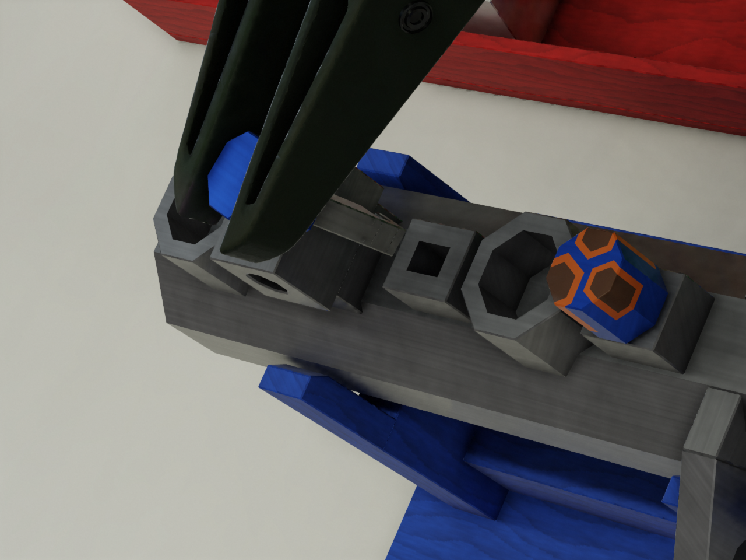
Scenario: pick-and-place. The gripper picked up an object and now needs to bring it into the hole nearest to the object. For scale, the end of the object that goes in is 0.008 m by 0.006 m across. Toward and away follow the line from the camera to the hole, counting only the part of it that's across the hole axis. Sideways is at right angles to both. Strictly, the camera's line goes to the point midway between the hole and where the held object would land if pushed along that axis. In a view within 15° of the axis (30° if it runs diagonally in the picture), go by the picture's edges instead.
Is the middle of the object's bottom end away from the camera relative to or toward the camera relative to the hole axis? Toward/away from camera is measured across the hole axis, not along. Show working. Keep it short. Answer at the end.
Leading end at (388, 235), hole at (428, 259)
Gap along the axis ≈ 15.4 mm
Pushed straight in, it lands at (432, 268)
Its miss has a component of 9.2 px toward the camera
Scale that way ≈ 3.51 px/mm
Offset = 9.2 / 3.51 = 2.6 mm
So: Toward

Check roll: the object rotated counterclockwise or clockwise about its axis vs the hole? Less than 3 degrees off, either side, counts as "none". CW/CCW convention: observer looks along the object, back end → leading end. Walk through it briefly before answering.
Across its leading end, its midline runs from (381, 249) to (395, 222)
Matched to the hole, that would run from (384, 250) to (392, 221)
So it's rolled about 16° clockwise
So: Clockwise

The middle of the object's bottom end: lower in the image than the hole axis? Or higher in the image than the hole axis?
Lower

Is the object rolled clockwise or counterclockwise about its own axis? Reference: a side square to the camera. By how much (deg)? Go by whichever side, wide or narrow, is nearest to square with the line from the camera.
Clockwise, 9 degrees

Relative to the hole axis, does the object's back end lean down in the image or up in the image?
Down

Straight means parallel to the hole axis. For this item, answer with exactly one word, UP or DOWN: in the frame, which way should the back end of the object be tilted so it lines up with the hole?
UP
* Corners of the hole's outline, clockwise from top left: (419, 240), (450, 247), (437, 277), (406, 270)
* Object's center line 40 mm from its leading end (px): (245, 177)
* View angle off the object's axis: 46 degrees
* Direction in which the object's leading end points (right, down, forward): [0.67, 0.26, 0.69]
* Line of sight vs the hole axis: 45 degrees
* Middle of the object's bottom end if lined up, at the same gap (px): (383, 226)
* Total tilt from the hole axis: 10 degrees
